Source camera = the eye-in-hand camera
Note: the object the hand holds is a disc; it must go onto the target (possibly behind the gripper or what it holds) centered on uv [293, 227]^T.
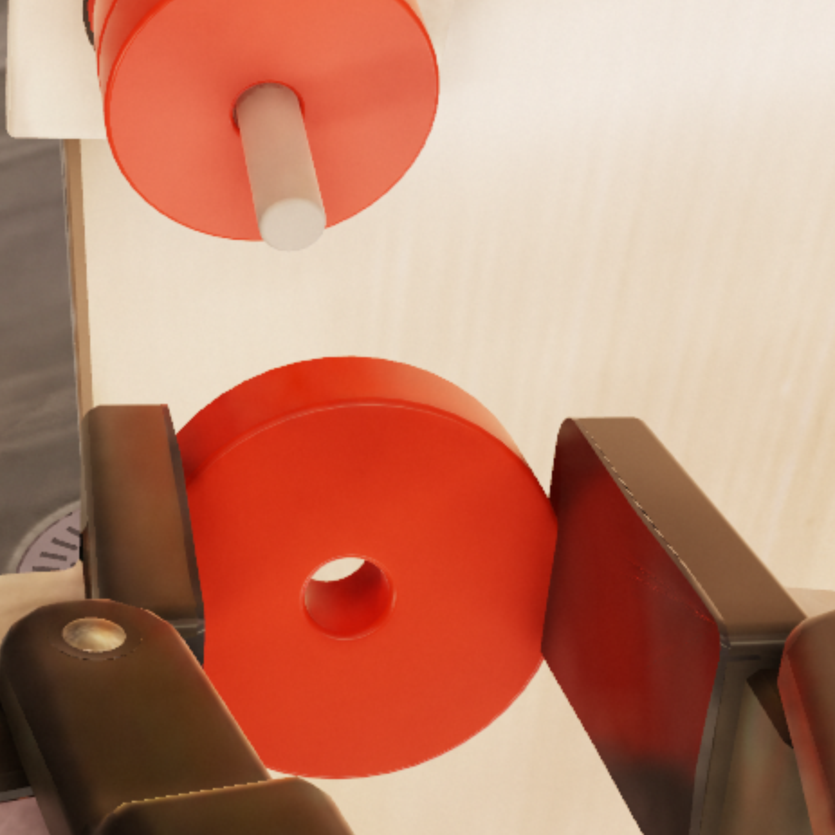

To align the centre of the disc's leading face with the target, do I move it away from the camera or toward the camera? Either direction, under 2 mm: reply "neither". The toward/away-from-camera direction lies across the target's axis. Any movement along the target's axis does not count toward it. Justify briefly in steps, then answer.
Leading end at (334,543), target at (293,227)
Gap along the axis ≈ 35.2 mm
Pushed straight on, it lands at (284,299)
Its miss has a component of 68.3 px away from the camera
Scale that way ≈ 7.63 px/mm
Offset = 68.3 / 7.63 = 9.0 mm
=> toward

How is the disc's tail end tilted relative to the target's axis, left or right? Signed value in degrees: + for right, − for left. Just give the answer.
4

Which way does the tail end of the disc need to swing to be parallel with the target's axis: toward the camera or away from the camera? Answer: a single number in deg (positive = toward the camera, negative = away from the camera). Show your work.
Leading end at (334,543)
10 mm back along its center line: (353,597)
If it were straight, that would be at (351,627)
The difference has a component of 24.1 px toward the camera
At about 7.75 px/mm, that's 24.1 / 7.75 = 3.1 mm
Its tail end leans asin(3.1 / 10) = 18° that way, so its leading end points away from the camera
=> -18
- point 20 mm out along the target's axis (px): (321,355)
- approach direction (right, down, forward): [-0.05, -0.64, 0.76]
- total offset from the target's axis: 9.3 mm
